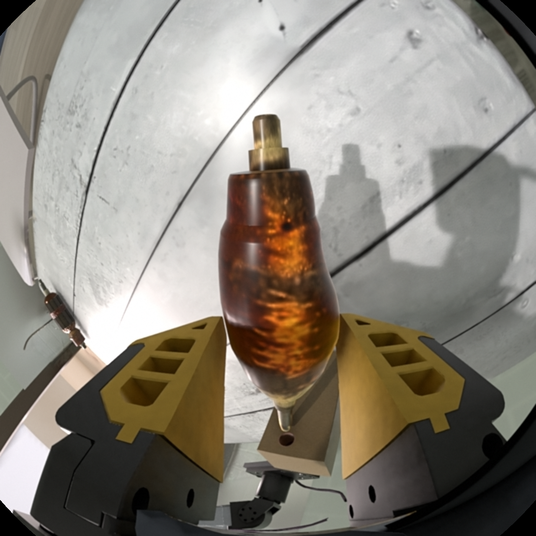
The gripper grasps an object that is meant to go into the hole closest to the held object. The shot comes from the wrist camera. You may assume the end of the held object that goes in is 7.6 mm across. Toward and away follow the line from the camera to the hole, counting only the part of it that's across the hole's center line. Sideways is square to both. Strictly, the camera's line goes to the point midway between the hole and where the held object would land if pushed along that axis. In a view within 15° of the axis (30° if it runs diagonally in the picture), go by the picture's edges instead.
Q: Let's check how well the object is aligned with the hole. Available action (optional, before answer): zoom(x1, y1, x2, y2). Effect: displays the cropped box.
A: zoom(250, 380, 350, 480)
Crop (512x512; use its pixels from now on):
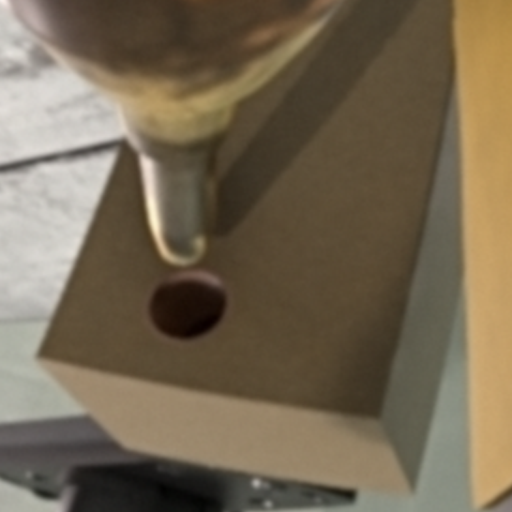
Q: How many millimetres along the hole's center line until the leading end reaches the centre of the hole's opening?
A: 1.3 mm
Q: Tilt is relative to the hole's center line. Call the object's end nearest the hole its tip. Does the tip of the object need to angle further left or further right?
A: Further right
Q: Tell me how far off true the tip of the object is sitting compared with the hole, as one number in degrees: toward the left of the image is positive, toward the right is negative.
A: 11°
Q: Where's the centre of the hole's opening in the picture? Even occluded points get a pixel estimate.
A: (187, 305)
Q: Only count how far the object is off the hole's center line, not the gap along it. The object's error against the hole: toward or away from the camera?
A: Away
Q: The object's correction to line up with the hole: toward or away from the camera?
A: Toward
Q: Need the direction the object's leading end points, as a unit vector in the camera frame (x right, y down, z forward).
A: [0.09, 0.90, 0.43]
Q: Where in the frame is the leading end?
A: (184, 247)
